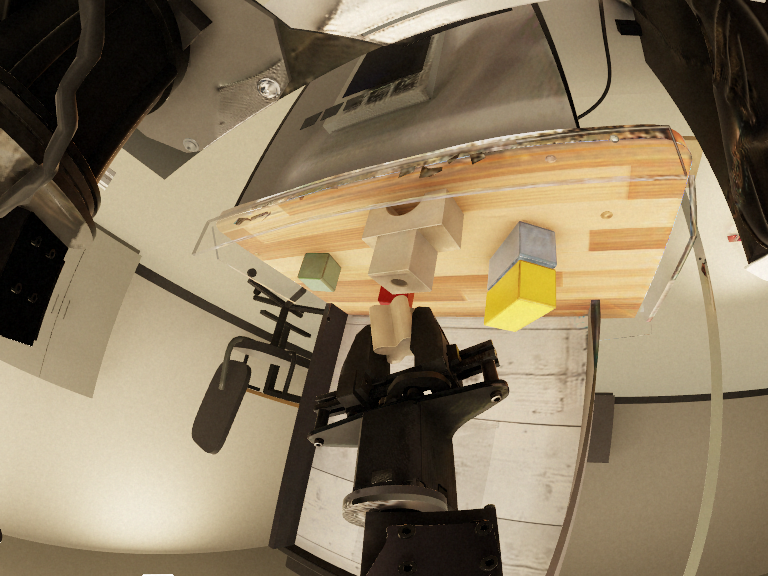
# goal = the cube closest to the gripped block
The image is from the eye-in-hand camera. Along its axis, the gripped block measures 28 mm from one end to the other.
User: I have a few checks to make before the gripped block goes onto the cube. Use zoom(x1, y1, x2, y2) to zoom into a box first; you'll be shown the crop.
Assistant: zoom(340, 260, 460, 380)
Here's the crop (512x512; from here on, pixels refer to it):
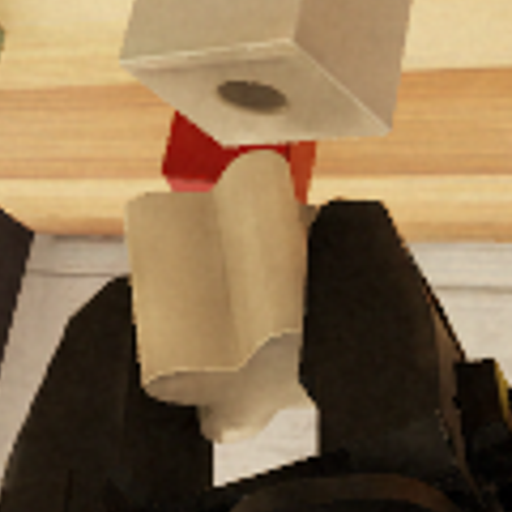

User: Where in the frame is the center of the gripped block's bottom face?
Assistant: (231, 214)

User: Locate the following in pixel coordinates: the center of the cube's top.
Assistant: (254, 101)

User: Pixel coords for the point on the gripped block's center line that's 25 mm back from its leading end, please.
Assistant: (257, 371)

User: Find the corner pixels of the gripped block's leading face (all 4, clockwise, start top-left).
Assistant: (113, 204), (272, 139), (342, 224), (195, 280)

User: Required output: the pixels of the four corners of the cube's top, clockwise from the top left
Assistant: (111, 64), (292, 43), (394, 137), (223, 149)

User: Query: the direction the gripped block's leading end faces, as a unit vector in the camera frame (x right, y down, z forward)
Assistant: [-0.12, -0.78, 0.62]

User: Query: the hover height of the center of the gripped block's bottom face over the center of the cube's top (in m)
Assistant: 0.0177 m

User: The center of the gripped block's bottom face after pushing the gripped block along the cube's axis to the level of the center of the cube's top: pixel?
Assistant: (254, 101)

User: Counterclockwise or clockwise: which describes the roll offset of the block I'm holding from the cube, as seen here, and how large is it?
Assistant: Clockwise, 6.7°.

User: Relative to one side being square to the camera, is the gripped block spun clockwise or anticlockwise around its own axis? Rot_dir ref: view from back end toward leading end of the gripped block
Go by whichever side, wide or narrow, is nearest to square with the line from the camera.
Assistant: anticlockwise

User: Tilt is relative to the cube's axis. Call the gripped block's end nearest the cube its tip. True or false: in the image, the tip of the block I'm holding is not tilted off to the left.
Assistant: False

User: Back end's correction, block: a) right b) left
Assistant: b

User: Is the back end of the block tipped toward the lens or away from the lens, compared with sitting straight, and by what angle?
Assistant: Toward the lens, 17.2°

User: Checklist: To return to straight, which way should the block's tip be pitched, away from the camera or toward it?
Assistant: The tip should be pitched 17.2° toward the camera.

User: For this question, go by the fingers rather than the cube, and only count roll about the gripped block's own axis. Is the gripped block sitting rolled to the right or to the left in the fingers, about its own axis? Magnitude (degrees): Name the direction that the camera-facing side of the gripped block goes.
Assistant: right, 0.3 degrees
